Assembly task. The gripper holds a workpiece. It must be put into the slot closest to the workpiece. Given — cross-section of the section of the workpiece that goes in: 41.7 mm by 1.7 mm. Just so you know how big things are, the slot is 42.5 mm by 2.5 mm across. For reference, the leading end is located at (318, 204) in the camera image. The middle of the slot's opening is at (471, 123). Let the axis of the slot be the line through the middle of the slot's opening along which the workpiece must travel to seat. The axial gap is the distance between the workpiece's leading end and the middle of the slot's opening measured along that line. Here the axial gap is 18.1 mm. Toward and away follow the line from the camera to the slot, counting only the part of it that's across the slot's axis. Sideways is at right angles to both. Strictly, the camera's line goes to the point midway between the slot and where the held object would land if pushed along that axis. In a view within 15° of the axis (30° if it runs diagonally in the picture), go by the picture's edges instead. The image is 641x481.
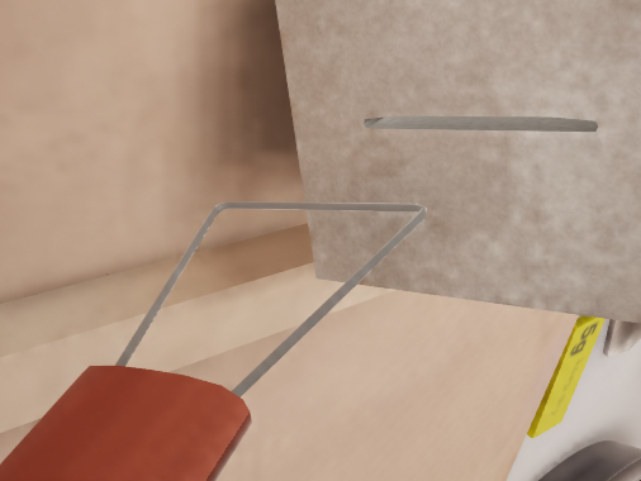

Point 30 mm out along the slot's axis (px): (395, 179)
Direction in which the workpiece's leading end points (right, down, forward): [0.42, -0.51, 0.75]
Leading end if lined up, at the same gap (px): (428, 154)
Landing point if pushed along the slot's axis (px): (366, 171)

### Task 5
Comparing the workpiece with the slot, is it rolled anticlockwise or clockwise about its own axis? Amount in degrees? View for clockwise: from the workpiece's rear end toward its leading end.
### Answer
1.2 degrees anticlockwise

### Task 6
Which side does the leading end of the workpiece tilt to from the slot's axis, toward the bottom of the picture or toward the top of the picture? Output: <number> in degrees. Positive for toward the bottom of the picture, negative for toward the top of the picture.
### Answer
-12.1

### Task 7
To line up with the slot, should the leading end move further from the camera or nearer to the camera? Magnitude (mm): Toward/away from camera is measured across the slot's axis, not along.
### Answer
23.7 mm nearer

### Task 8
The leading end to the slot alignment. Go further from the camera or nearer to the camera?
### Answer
Nearer
